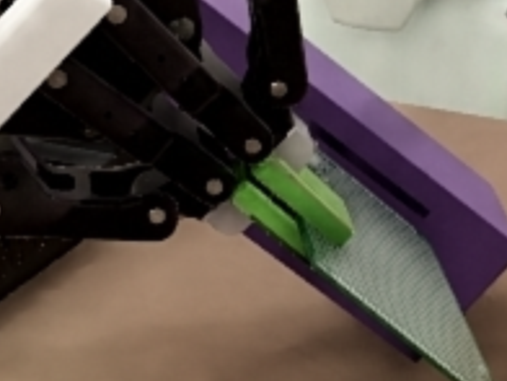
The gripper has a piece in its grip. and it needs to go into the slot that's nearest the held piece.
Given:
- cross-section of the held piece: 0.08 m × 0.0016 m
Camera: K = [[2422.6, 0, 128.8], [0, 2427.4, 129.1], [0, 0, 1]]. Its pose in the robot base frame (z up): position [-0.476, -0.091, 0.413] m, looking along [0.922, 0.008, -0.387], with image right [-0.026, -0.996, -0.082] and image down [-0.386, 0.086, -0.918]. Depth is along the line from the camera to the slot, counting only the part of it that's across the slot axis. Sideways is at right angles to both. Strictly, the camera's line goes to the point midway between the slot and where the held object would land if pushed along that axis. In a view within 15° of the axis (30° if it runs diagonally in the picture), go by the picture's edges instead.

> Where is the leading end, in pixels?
[341, 170]
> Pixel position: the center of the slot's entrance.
[338, 146]
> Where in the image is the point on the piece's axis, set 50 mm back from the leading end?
[369, 238]
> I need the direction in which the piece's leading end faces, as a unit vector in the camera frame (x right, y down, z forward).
[-0.09, -0.40, 0.91]
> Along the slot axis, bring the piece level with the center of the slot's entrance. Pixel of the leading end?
[330, 140]
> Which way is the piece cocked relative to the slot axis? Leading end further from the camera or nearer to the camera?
nearer
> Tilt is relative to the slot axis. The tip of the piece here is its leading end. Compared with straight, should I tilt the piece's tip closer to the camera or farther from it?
Farther from the camera.
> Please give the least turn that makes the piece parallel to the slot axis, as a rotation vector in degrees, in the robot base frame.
[0, 1, -1]
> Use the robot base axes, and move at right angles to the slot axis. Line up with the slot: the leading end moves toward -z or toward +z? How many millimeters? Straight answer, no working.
-z, 2.6 mm
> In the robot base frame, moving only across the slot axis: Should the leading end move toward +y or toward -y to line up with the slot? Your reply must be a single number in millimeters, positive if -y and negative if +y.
+2.6
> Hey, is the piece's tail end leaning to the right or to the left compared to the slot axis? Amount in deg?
right, 1 degree
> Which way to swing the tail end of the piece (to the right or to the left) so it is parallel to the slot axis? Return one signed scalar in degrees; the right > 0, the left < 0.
-1
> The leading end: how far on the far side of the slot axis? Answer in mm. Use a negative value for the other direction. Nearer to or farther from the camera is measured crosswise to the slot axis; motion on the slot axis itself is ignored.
-3.2
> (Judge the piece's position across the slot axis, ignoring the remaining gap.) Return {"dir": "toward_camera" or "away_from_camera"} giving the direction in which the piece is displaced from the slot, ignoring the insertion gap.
{"dir": "toward_camera"}
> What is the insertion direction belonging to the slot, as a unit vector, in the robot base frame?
[1.00, 0.04, 0.00]
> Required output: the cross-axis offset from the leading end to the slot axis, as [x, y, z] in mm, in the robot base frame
[0.1, -2.6, -2.6]
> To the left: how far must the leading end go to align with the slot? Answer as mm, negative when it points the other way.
-1.8
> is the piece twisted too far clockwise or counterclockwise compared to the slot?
clockwise
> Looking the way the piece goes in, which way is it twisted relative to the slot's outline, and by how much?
Clockwise, 2°
